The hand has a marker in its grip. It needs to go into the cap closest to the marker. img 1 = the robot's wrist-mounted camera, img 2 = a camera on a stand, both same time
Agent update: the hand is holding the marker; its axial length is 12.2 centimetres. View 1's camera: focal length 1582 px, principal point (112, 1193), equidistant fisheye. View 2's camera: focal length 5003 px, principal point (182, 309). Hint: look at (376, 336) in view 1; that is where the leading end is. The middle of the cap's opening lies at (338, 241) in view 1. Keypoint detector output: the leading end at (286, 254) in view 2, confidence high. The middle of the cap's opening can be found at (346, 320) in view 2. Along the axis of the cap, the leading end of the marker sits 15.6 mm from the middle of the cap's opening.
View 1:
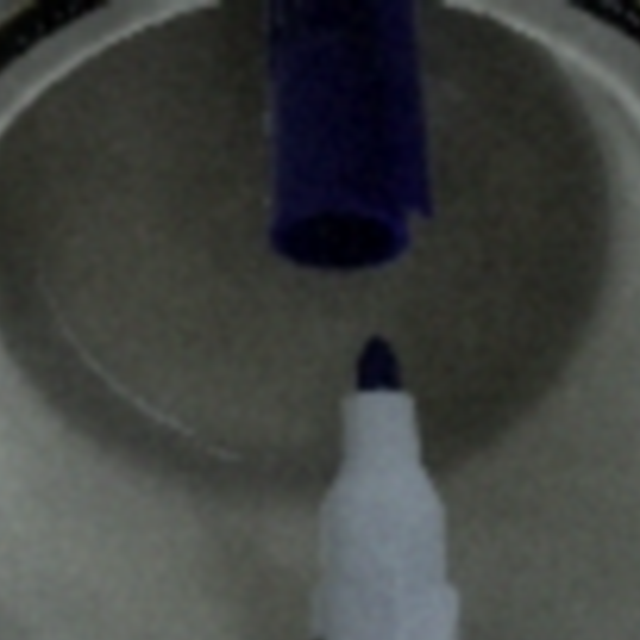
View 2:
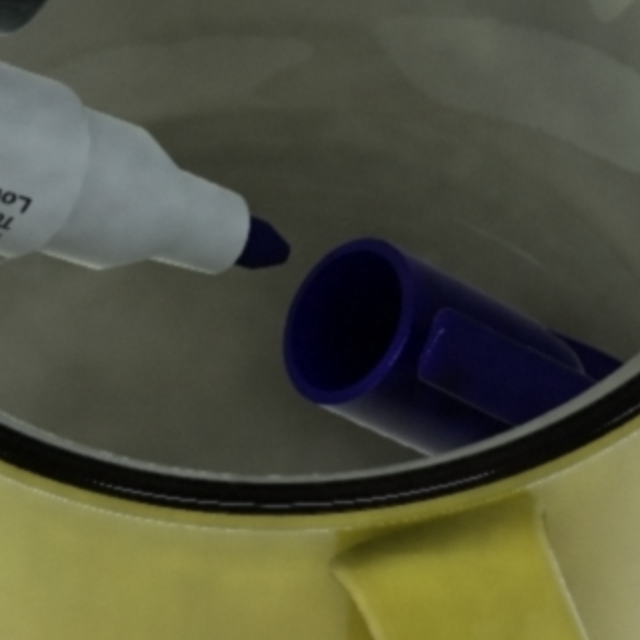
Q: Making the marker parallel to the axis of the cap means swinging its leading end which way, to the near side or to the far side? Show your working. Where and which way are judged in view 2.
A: If it were straight, the marker would be seen about 48° from end-on
It's seen about 51° from end-on
Its back end leans 51 - 48 = 3° to the far side, so its leading end points to the near side
Answer: far side
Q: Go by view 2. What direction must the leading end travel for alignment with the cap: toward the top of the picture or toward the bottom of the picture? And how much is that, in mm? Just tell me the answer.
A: 2.8 mm down
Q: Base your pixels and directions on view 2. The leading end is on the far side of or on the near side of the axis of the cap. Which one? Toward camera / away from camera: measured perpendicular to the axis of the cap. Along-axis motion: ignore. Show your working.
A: View 2: leading end at (286, 254), cap at (346, 320)
View 1: leading end at (376, 336), cap at (338, 241)
Let g be the gap along the axis, d the offset away from view 2's camera, and s the offset downward in view 2
s ≈ -2.8 mm
In view 2 it looks 7.0 mm out along the axis: 0.73 g + 0.68 d = 7.0
In view 1 it looks 3.7 mm across the axis (right is positive): -0.83 d + 0.56 s = 3.7
Solving: g = 15.5 mm, d = -6.3 mm
Answer: near side
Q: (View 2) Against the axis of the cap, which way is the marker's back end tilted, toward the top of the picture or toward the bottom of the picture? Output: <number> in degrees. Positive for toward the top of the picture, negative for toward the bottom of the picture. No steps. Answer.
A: -6
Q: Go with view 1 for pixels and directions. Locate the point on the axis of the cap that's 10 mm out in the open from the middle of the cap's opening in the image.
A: (340, 315)
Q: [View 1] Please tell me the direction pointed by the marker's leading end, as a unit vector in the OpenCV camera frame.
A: [-0.01, -0.98, -0.19]
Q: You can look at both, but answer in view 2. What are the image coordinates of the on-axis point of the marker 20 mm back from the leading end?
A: (109, 195)
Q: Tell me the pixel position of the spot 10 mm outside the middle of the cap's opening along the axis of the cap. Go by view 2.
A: (270, 283)
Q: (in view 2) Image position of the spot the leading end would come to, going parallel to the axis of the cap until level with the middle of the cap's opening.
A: (404, 313)
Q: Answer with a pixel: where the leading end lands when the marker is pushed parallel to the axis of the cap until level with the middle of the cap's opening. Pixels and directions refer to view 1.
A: (372, 215)
